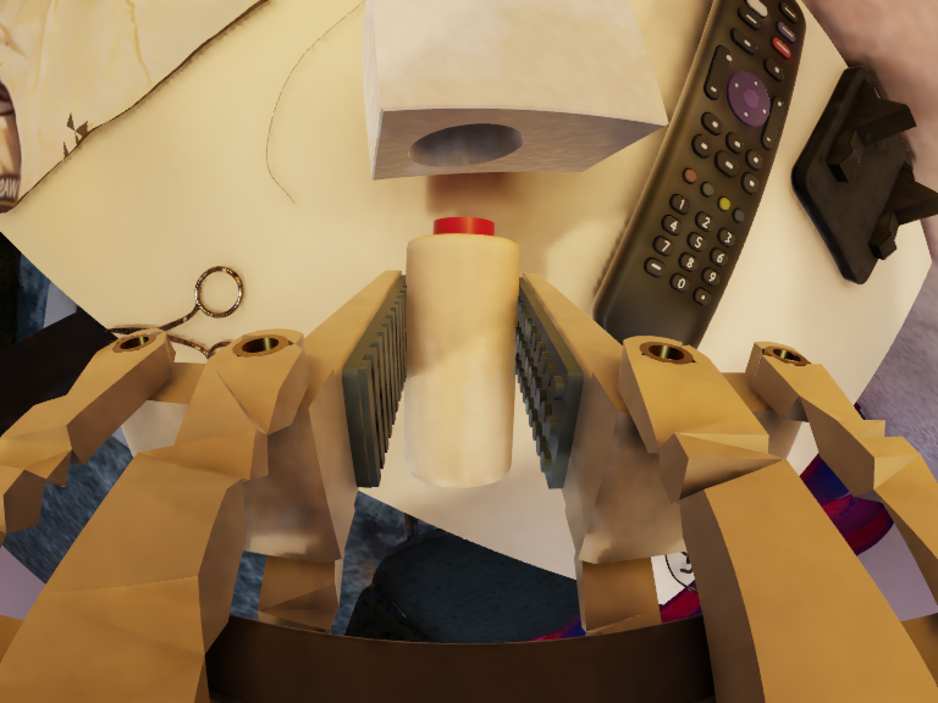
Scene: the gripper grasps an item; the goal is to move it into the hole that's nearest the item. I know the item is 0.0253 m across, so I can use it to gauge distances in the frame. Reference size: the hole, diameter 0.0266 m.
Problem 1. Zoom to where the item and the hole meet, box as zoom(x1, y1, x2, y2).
zoom(130, 40, 710, 620)
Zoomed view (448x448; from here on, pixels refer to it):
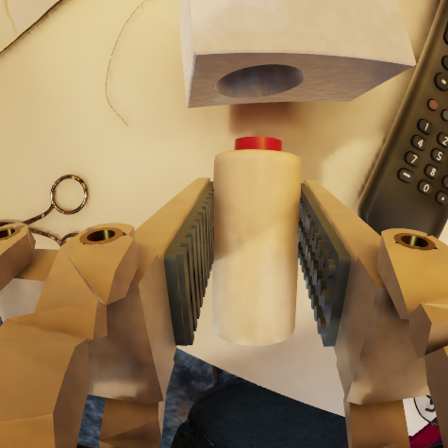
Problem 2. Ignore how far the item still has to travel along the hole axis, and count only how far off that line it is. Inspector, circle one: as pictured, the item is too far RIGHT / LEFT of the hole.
Left
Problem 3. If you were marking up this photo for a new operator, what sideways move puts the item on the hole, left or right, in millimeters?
Right, 3.0 mm
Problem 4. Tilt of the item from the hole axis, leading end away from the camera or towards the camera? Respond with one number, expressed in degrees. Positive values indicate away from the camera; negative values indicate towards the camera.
1.5
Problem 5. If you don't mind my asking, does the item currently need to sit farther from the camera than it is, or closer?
closer
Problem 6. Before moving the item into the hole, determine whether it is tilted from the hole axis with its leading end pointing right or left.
Right
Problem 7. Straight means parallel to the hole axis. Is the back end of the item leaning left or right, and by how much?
Left, 9.2°
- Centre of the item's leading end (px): (258, 141)
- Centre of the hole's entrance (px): (260, 83)
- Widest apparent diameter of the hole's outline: 91 px
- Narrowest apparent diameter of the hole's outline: 31 px
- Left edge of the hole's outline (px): (215, 89)
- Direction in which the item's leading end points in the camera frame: [0.03, -0.99, -0.10]
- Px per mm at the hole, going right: 3.4
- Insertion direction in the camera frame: [-0.13, -0.98, -0.12]
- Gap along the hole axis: 17.7 mm
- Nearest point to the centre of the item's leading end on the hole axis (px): (268, 139)
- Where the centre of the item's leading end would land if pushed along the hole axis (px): (250, 86)
